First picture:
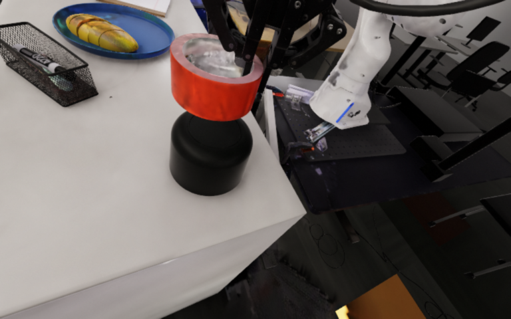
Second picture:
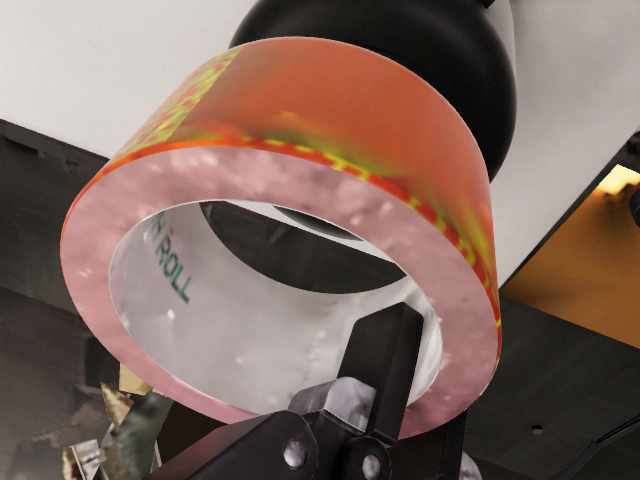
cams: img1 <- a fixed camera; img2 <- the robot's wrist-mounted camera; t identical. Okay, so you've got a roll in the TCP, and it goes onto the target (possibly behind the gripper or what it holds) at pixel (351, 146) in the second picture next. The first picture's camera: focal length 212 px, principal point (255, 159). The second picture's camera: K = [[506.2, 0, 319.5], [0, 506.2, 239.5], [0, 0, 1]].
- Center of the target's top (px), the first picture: (215, 127)
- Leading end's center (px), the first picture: (213, 94)
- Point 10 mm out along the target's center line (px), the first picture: (216, 122)
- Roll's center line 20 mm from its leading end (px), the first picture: (216, 79)
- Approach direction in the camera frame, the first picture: [-0.28, 0.60, 0.75]
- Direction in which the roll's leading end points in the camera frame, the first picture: [-0.27, 0.61, 0.74]
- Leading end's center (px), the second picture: (315, 205)
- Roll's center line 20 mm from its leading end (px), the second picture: (299, 250)
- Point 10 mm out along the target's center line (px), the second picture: (347, 160)
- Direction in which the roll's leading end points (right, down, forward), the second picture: [0.20, -0.65, 0.73]
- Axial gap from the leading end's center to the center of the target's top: 50.0 mm
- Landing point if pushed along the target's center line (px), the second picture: (343, 122)
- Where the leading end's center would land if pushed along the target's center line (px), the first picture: (209, 123)
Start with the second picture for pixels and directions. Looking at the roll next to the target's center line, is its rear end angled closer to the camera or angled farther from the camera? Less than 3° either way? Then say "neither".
neither
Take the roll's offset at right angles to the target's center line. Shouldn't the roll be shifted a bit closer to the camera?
No
